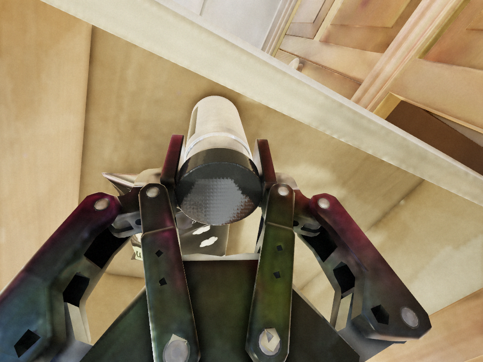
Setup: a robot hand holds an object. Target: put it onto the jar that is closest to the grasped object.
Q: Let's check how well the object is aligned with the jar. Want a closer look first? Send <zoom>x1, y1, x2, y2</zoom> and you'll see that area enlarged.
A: <zoom>140, 140, 260, 260</zoom>
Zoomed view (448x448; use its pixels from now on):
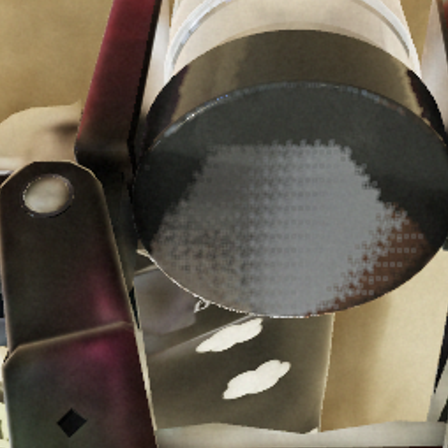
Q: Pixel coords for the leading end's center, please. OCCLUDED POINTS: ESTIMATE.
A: (296, 157)
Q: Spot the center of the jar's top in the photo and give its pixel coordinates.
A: (297, 136)
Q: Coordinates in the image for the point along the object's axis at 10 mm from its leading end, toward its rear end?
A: (299, 203)
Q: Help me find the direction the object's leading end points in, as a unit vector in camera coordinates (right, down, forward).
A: [-0.11, -0.64, 0.76]
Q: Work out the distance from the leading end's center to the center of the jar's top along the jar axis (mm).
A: 5.2
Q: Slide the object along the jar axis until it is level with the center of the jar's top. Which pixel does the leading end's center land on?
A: (295, 137)
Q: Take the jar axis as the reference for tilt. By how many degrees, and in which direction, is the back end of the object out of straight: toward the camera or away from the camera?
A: 4°, away from the camera
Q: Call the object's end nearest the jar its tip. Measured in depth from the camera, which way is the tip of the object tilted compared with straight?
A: Toward the camera
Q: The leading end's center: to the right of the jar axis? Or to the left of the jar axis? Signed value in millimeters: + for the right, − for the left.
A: -0.3
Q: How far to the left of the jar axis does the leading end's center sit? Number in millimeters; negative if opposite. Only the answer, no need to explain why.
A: 0.3
